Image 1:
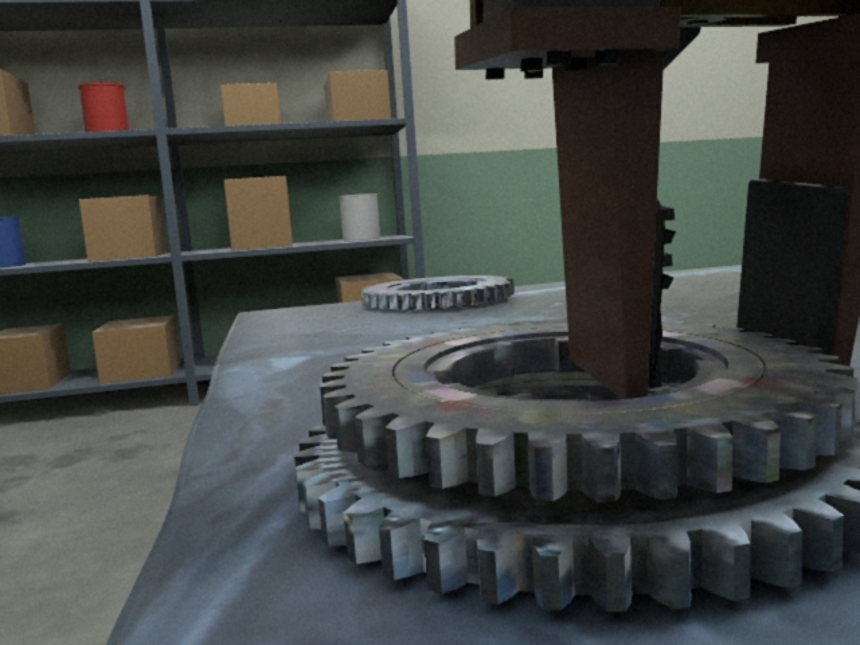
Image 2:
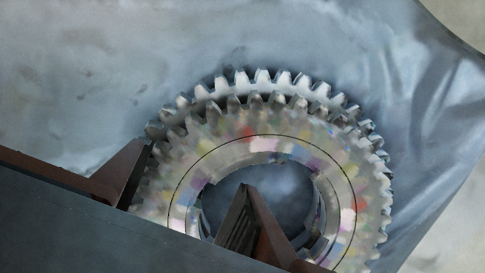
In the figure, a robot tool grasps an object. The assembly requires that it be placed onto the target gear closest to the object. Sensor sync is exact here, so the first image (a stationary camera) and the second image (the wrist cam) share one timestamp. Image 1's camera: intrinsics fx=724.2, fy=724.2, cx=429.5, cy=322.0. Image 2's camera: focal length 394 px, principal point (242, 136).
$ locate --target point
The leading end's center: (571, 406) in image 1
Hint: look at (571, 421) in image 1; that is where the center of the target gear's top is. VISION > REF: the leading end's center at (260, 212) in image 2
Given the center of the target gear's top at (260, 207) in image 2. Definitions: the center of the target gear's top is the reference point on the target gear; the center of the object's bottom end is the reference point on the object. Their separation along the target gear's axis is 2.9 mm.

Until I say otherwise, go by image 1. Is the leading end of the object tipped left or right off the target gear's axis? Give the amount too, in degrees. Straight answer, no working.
Left, 1°

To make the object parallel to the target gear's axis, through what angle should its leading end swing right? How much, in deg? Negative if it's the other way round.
+1

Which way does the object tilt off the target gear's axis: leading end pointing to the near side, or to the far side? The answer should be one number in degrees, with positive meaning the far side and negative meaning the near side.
+1

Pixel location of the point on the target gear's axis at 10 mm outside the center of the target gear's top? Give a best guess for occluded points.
(569, 371)

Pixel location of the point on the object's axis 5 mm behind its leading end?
(570, 382)

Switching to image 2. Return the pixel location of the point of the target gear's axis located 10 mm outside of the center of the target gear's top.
(263, 221)

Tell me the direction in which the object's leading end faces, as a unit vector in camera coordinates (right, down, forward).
[-0.09, -0.31, 0.95]

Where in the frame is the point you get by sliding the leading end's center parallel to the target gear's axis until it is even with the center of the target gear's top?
(259, 208)

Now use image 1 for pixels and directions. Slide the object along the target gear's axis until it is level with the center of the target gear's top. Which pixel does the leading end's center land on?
(571, 421)
